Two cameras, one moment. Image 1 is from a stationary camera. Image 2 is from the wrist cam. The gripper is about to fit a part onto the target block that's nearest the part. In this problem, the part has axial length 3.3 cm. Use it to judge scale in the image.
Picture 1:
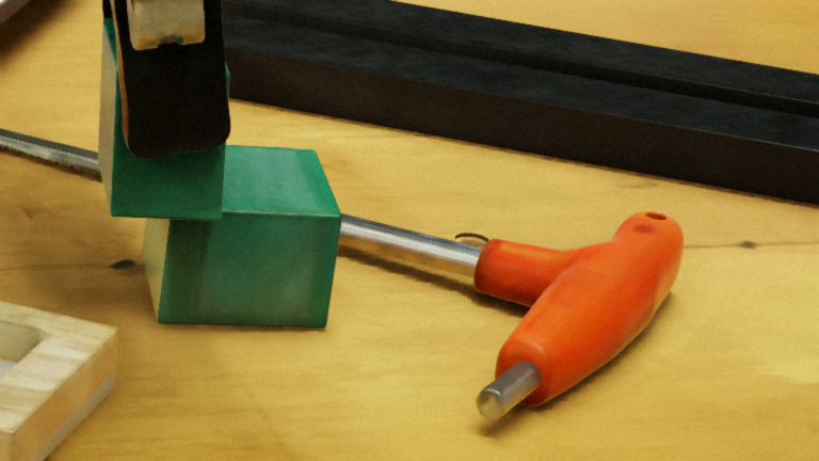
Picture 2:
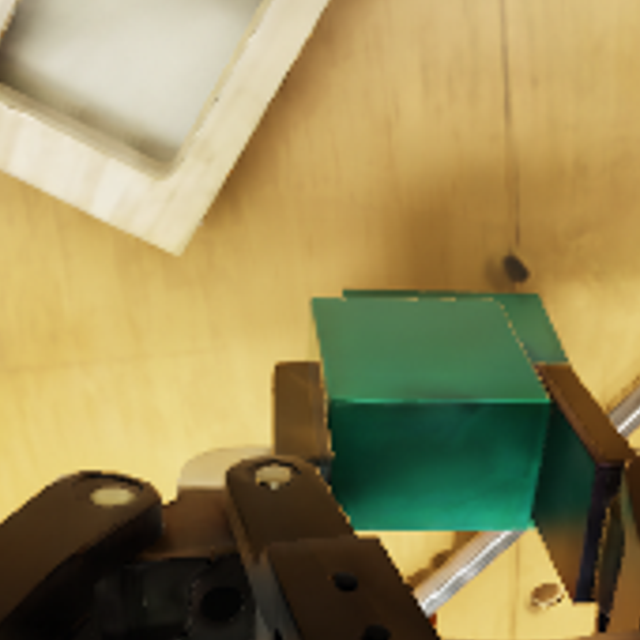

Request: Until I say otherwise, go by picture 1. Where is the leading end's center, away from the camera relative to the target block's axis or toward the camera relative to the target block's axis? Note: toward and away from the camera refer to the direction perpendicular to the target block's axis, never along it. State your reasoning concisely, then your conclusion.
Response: Picture 1: leading end at (157, 191), target block at (246, 176)
Picture 2: leading end at (399, 357), target block at (454, 455)
Let g be the gap along the axis, d the offset away from picture 1's camera, and s the offset to the right in picture 1
s ≈ -18.8 mm
In picture 1 it looks -5.1 mm out along the axis: 0.93 g + 0.36 d + 0.01 s = -5.1
In picture 2 it looks -4.8 mm across the axis (right is positive): 0.89 d - 0.45 s = -4.8
Solving: g = 0.5 mm, d = -14.9 mm
Final answer: toward

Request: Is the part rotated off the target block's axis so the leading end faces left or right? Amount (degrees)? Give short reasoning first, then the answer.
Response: Leading end at (157, 191)
10 mm back along its center line: (161, 148)
If it were straight, that would be at (161, 148)
The difference has a component of 0.5 px right
At about 4.72 px/mm, that's 0.5 / 4.72 = 0.1 mm
Its rear end leans asin(0.1 / 10) = 1° that way, so its leading end points left
Final answer: 1° left

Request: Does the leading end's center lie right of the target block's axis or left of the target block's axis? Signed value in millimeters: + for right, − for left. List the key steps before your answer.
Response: Leading end at (157, 191), target block at (246, 176)
Gap along the axis ≈ 0.4 mm
Pushed straight on, it lands at (157, 193)
Its miss has a component of 87.0 px left
Scale that way ≈ 4.62 px/mm
Offset = 87.0 / 4.62 = 18.8 mm
Final answer: -18.8

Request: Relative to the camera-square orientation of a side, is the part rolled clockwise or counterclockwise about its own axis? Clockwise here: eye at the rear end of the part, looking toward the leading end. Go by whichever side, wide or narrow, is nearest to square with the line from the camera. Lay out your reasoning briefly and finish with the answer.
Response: Across its leading end, its midline runs from (103, 189) to (212, 193)
Square to the camera, that would run from (103, 186) to (212, 196)
So it's rolled about 8° counterclockwise
Final answer: counterclockwise
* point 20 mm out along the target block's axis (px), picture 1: (254, 90)
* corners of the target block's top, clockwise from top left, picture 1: (153, 140), (316, 146), (344, 214), (171, 207)
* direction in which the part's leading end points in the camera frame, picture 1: [-0.12, 0.92, 0.37]
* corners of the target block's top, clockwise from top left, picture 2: (351, 365), (578, 369), (543, 533), (336, 534)
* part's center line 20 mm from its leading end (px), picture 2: (413, 425)
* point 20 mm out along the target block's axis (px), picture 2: (471, 526)
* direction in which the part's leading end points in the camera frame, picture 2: [0.00, -0.45, 0.89]
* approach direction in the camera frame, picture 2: [0.00, -0.44, 0.90]
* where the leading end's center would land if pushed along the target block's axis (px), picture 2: (399, 356)

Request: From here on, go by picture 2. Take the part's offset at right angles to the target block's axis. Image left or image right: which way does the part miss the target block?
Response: Image left

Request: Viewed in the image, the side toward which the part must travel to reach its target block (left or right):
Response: Right
